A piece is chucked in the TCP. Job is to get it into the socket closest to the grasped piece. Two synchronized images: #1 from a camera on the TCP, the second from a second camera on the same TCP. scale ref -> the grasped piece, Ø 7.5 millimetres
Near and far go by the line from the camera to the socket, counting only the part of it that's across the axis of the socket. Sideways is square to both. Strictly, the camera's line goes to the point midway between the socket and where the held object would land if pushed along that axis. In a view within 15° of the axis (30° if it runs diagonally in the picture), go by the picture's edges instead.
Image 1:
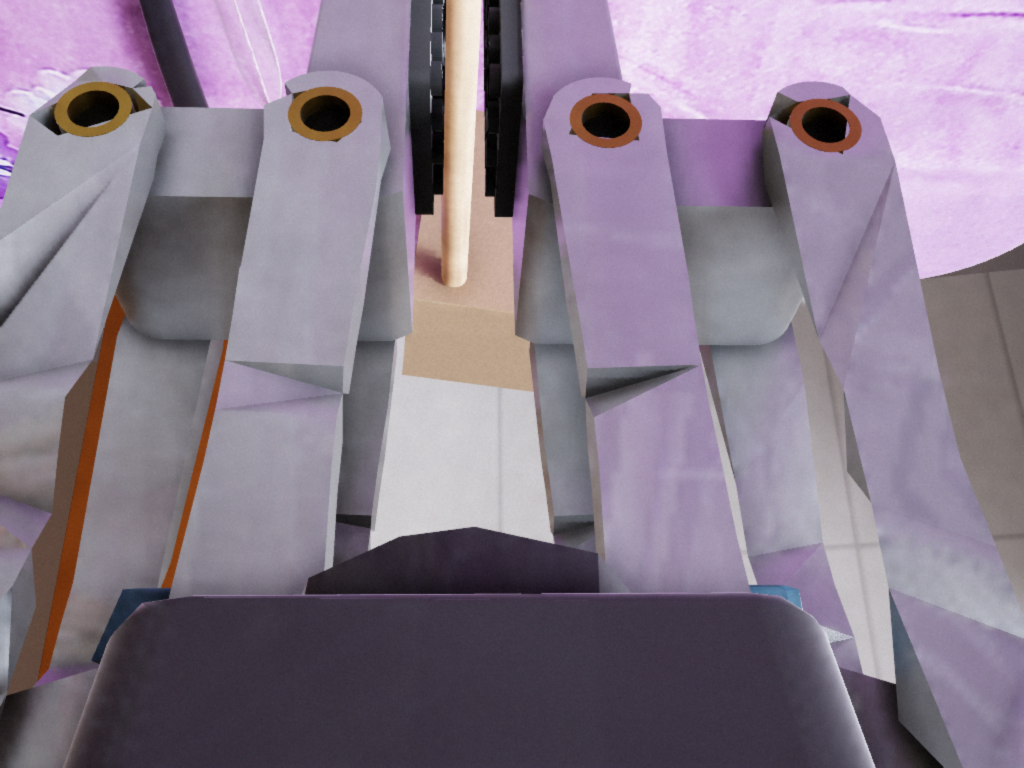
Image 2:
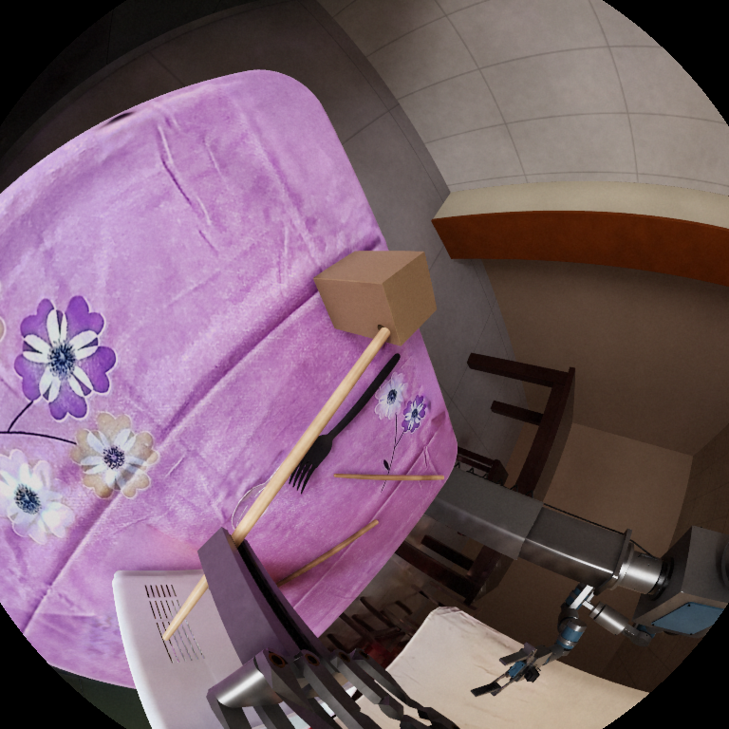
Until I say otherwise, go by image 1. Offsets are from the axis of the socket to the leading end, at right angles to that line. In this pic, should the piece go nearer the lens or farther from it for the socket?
Farther

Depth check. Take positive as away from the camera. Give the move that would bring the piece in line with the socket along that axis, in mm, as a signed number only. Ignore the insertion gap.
+5.1

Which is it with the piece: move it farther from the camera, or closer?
Move it farther from the camera, 5.1 mm.

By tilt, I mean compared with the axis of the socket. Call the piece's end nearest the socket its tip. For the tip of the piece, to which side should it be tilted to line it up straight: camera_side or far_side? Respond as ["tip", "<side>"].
["tip", "camera_side"]

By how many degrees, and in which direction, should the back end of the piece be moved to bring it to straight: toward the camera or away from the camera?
10°, away from the camera

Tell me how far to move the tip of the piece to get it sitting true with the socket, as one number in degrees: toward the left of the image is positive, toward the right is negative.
3°

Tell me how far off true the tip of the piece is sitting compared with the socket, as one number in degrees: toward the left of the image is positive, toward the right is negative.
-3°

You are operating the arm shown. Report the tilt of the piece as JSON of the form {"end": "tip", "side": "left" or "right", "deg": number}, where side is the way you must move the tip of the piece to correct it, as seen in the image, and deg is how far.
{"end": "tip", "side": "left", "deg": 3}
